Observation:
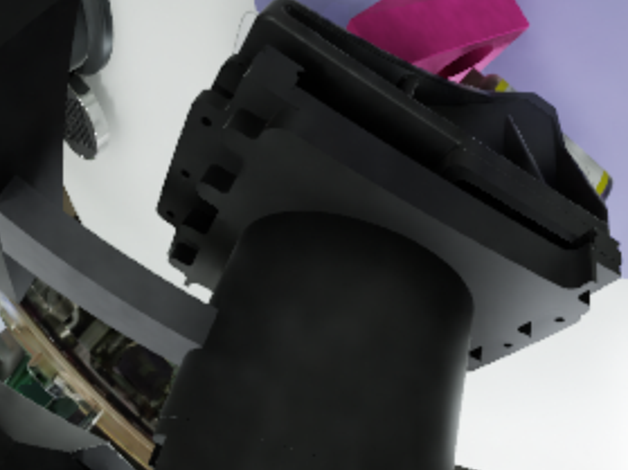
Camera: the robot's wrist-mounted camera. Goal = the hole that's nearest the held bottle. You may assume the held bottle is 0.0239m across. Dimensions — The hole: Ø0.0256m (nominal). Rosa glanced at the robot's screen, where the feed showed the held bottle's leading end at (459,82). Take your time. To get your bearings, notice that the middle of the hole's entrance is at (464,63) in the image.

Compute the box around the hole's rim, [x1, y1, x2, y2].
[435, 45, 493, 80]

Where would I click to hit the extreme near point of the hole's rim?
(461,56)

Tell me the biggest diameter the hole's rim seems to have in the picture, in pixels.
66 px

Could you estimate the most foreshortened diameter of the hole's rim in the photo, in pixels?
15 px

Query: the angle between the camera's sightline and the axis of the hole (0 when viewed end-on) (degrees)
77.1°

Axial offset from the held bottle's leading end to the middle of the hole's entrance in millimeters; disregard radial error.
6.9 mm

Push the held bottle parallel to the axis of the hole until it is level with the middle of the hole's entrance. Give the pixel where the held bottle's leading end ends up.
(450,66)

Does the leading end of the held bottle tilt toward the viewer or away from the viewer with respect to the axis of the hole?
toward

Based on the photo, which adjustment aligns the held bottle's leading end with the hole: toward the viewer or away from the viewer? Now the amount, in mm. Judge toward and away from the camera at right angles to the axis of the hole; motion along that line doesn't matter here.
Unclear from this view: probably between 2.0 mm away and 19.0 mm away. I'd look again from closer, or from another side.
